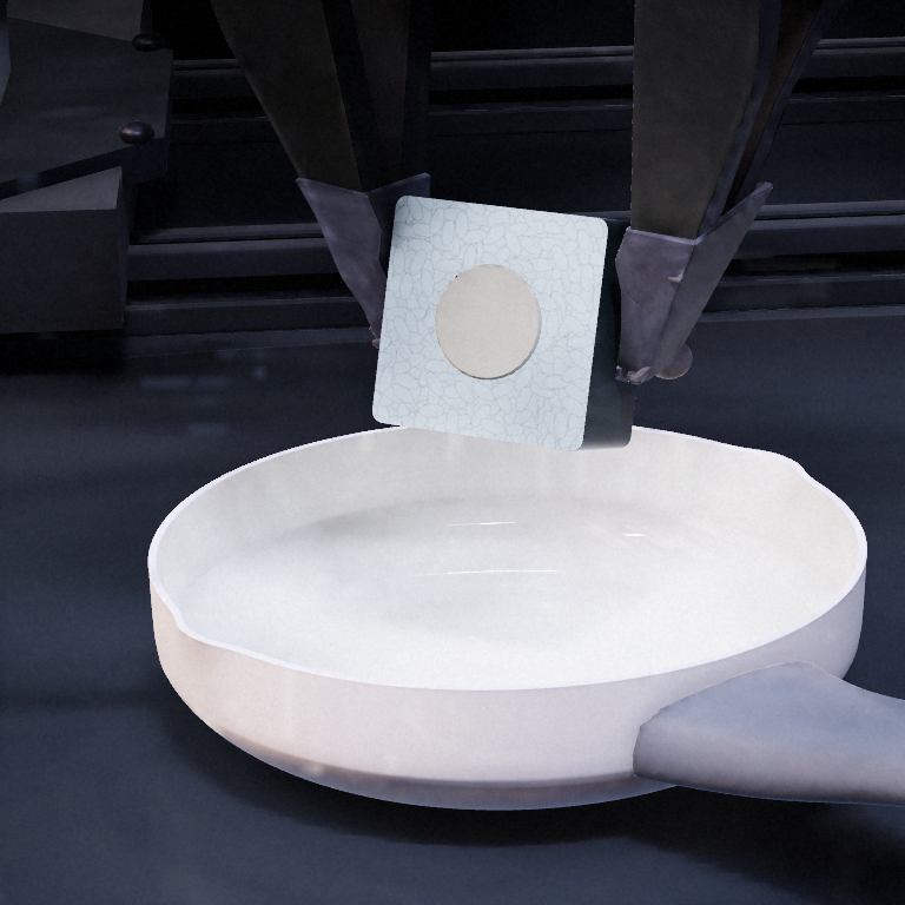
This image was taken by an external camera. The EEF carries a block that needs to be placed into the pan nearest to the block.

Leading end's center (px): [500, 435]
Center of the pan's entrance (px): [501, 540]
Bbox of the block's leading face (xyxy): [371, 419, 629, 453]
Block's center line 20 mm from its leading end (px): [515, 312]
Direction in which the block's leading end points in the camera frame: [-0.12, 0.99, 0.08]
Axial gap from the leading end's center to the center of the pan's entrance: 18 mm
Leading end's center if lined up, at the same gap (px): [500, 435]
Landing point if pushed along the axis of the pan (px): [502, 541]

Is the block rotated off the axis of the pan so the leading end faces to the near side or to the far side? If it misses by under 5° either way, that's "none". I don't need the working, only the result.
Near side

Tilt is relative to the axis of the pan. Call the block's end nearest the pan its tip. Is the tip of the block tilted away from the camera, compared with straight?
No

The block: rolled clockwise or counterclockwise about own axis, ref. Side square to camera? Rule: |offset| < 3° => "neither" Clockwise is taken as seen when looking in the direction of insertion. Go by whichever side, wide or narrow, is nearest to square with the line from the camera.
Clockwise

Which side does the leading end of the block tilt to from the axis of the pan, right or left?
Left

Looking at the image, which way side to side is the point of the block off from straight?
Left

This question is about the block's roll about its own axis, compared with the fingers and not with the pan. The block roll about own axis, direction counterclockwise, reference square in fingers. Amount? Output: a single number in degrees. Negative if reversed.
-1
